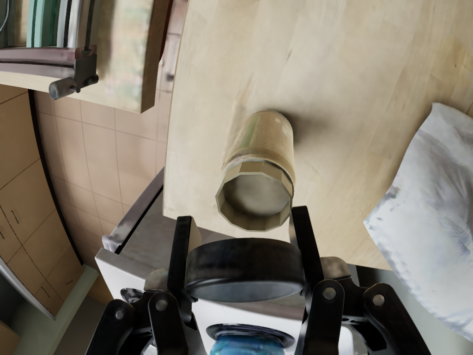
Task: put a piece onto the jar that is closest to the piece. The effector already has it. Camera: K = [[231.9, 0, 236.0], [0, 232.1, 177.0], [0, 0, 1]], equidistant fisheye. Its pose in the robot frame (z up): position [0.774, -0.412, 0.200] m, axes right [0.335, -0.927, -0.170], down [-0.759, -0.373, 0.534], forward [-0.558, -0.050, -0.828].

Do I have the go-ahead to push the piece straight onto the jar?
Not yet. Swing the piece's tail end 12 degrees left and 15 degrees toward the camera, pivoting on its leading end. Then slide it straight on.

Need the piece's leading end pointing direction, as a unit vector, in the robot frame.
[0.20, 0.27, -0.94]

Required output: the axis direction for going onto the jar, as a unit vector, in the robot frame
[0.00, 0.00, -1.00]

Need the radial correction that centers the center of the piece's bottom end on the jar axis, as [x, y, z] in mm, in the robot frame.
[0.2, 0.4, 0.0]

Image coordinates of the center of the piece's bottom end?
(244, 259)

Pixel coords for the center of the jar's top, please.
(253, 205)

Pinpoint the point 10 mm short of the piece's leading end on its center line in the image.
(245, 282)

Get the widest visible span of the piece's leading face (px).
114

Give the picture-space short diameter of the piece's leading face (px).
41

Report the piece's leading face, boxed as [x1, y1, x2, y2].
[186, 234, 300, 276]

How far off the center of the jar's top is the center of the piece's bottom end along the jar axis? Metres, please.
0.0371 m

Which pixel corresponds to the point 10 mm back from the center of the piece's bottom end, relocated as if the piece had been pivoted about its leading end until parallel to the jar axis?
(240, 279)

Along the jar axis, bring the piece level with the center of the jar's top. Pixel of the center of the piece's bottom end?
(254, 205)
